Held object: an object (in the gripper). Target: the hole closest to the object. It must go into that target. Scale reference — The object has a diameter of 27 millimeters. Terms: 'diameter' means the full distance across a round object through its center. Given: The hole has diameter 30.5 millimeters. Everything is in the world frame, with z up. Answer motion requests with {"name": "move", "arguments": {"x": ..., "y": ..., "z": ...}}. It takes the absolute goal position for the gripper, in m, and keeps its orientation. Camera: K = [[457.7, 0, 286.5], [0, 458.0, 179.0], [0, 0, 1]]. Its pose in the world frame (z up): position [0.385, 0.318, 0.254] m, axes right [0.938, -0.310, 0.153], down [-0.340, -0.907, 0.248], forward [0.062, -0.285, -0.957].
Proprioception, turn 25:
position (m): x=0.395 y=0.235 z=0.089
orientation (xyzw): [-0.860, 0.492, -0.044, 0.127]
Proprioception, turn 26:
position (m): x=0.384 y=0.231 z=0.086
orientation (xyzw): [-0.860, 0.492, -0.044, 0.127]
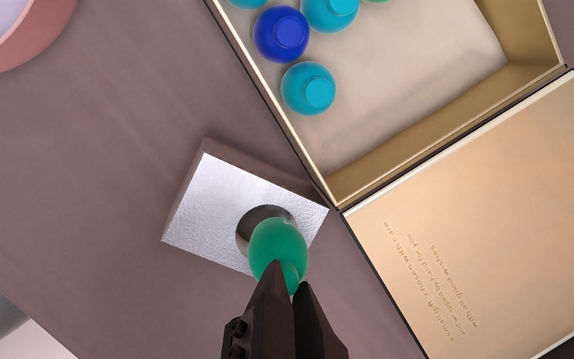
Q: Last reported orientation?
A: [-0.860, 0.492, -0.044, 0.127]

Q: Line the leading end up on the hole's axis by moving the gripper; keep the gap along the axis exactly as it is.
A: {"name": "move", "arguments": {"x": 0.381, "y": 0.233, "z": 0.086}}

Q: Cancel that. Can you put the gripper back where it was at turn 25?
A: {"name": "move", "arguments": {"x": 0.395, "y": 0.235, "z": 0.089}}
